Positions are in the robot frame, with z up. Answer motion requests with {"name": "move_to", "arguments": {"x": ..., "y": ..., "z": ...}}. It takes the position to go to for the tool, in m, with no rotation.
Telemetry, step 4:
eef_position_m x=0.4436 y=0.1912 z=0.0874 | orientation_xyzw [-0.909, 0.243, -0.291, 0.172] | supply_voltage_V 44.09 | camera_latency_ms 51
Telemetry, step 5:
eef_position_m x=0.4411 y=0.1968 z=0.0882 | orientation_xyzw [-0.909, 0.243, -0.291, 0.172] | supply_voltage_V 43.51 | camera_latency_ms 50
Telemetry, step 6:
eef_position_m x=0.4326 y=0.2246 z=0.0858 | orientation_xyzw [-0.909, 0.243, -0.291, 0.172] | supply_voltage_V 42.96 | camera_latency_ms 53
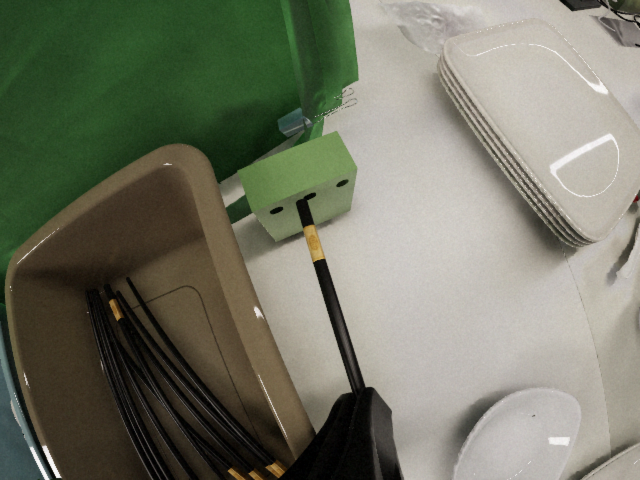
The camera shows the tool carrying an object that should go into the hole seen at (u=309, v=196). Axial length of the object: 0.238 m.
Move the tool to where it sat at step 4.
{"name": "move_to", "arguments": {"x": 0.4436, "y": 0.1912, "z": 0.0874}}
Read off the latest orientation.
[-0.909, 0.243, -0.291, 0.172]
